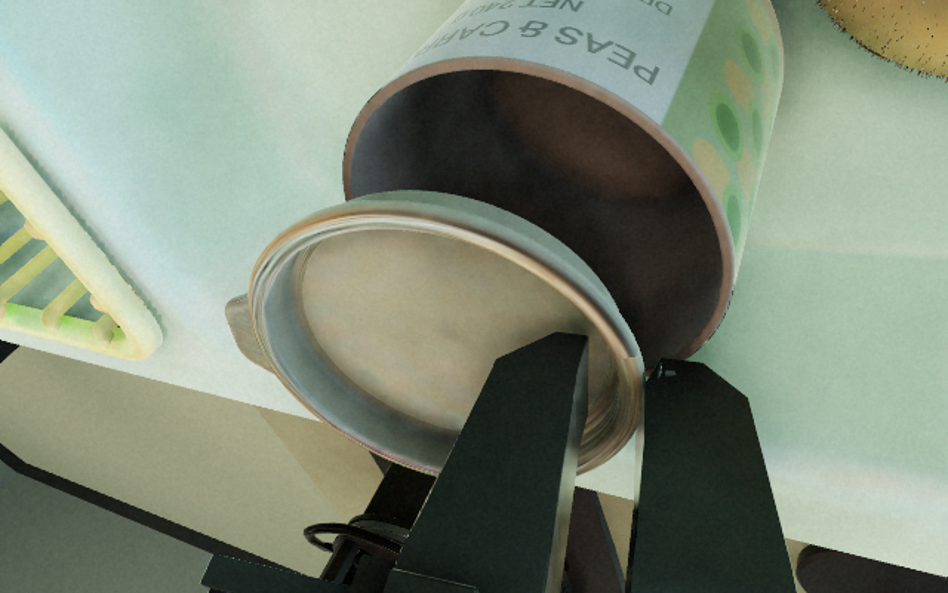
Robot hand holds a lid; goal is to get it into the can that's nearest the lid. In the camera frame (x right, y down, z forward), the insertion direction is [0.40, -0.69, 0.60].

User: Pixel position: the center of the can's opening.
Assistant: (519, 251)
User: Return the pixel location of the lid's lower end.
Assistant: (451, 333)
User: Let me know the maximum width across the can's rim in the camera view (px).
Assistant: 394 px
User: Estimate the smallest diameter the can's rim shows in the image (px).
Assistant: 272 px
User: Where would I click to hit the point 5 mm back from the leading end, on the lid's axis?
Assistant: (443, 355)
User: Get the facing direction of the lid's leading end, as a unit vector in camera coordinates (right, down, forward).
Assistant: [0.26, -0.68, 0.69]
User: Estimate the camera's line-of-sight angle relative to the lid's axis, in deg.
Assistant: 50°
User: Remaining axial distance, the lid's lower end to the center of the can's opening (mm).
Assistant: 7.7 mm
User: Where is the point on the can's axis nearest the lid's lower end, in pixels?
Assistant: (500, 285)
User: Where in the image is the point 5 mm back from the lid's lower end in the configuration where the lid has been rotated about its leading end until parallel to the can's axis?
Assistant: (439, 355)
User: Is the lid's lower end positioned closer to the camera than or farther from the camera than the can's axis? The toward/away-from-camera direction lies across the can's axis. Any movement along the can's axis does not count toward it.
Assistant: Farther
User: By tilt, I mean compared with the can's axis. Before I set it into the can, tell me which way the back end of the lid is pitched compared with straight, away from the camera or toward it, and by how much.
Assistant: Toward the camera by 7°
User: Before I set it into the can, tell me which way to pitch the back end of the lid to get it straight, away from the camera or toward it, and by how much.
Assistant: Away from the camera by 7°
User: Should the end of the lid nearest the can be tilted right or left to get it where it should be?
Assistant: right
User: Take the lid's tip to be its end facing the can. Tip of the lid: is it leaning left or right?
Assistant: Left.
